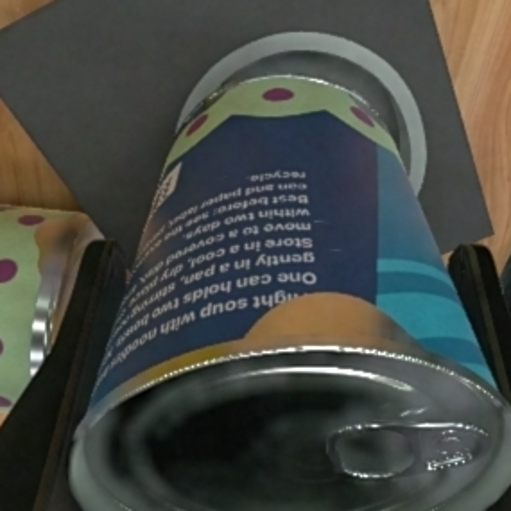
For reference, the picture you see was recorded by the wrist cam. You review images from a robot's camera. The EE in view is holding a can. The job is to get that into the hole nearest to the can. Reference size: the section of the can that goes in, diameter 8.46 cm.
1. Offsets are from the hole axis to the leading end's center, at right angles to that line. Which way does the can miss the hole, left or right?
left
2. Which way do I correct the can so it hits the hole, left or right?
right
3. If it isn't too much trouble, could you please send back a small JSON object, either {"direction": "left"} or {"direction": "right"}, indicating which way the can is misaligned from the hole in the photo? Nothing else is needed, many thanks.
{"direction": "left"}
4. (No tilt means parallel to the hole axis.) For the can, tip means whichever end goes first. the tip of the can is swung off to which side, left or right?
right
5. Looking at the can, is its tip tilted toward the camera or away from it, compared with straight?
toward
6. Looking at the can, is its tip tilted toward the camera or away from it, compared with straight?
toward
